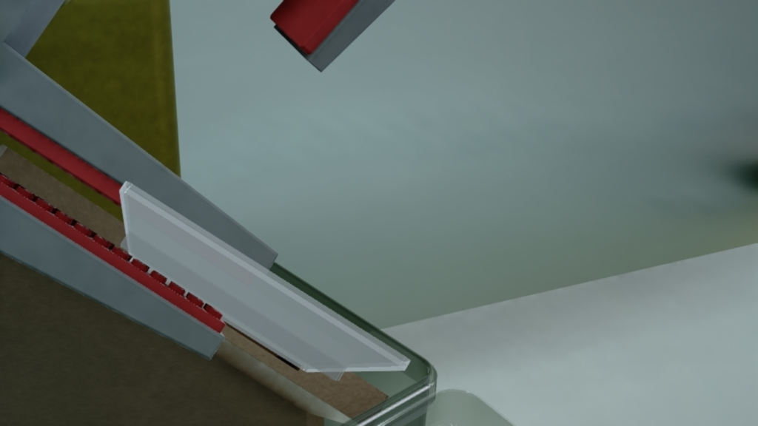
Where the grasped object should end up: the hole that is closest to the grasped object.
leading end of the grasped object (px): (220, 314)
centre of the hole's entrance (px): (219, 313)
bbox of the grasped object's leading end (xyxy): [129, 256, 309, 372]
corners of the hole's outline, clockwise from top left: (136, 252), (304, 361), (298, 371), (129, 263)
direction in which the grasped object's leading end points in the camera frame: [-0.19, 0.13, 0.97]
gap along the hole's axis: 9 mm
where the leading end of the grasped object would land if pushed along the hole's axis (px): (210, 313)
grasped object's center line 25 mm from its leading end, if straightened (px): (253, 317)

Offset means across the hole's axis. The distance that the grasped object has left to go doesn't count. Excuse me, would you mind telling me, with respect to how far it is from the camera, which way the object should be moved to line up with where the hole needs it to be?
Farther from the camera

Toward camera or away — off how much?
2 mm toward the camera.

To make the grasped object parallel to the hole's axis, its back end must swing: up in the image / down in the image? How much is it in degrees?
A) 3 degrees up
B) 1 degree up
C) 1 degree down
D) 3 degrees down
D

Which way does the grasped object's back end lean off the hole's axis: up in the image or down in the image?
up

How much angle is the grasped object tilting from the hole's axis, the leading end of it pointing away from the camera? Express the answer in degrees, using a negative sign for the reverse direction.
13

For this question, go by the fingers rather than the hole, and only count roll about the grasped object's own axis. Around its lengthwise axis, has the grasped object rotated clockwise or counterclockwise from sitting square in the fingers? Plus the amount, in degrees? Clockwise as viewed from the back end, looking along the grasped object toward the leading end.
0 degrees
